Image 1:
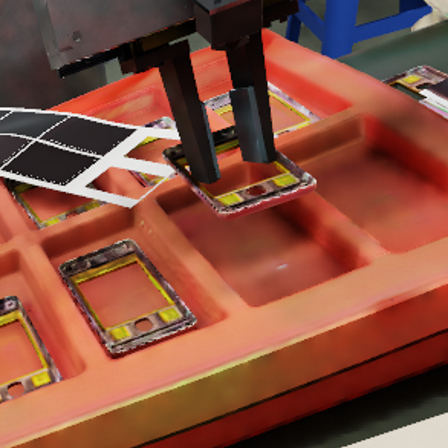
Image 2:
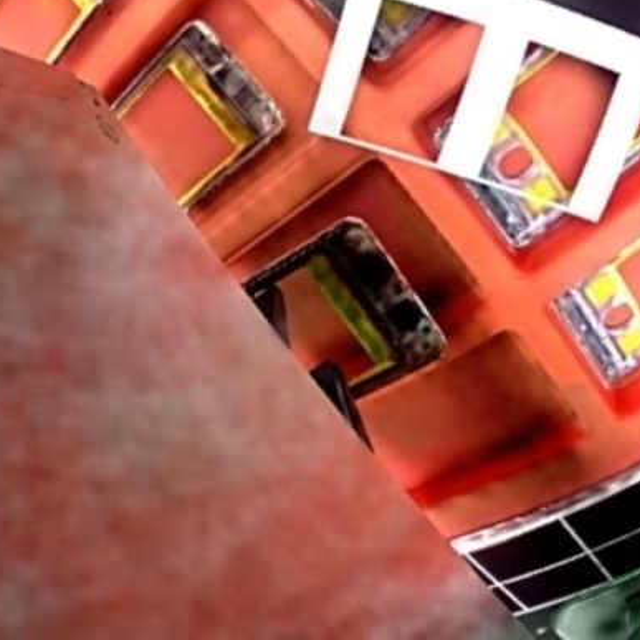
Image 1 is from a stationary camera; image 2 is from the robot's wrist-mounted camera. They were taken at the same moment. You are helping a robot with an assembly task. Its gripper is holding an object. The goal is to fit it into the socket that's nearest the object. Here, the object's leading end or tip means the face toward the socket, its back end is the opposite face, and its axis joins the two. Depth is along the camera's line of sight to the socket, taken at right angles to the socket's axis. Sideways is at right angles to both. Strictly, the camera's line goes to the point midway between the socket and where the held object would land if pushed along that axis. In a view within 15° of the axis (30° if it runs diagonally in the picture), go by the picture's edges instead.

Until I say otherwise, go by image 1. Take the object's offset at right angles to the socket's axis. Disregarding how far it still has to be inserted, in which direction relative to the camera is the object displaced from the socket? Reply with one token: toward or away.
away
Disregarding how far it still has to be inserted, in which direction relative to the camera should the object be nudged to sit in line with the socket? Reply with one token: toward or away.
toward
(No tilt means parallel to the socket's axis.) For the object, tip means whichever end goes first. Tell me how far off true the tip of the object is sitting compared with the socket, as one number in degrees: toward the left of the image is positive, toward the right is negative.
-2°
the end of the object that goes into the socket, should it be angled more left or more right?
left
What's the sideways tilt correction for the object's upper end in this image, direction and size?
Right, 2°
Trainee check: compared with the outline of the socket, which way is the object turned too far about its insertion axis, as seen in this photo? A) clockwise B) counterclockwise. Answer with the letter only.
A
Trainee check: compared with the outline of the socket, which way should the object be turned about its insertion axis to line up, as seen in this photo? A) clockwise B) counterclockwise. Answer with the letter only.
B
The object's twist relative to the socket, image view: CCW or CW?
CW
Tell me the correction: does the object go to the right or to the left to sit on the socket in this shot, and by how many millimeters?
To the right, 7.9 millimeters
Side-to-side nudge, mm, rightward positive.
7.9 mm
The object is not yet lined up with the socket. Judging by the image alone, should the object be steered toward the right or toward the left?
Toward the right
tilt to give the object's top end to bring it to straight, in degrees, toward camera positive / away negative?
+4°
